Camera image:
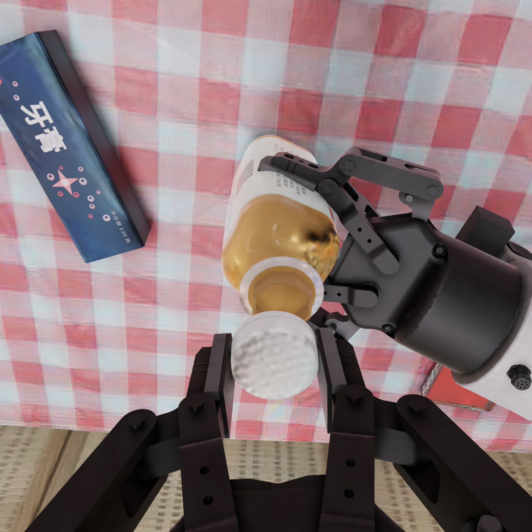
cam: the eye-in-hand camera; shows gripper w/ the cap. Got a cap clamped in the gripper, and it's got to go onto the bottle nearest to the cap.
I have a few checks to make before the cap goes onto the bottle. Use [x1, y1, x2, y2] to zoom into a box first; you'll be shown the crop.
[200, 260, 360, 420]
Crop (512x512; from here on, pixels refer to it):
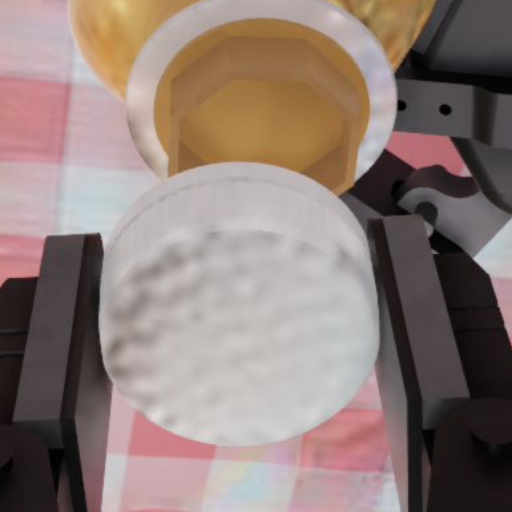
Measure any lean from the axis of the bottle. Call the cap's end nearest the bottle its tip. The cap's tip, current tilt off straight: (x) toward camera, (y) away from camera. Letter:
y
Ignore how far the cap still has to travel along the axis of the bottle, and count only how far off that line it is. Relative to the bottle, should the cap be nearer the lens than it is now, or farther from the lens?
Farther
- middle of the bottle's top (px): (263, 151)
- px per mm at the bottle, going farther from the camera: 5.4
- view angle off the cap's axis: 36.2°
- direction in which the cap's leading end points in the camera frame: [-0.01, -0.44, 0.90]
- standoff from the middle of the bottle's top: 2.9 cm
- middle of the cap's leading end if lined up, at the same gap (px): (270, 285)
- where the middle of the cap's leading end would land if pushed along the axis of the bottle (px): (234, 142)
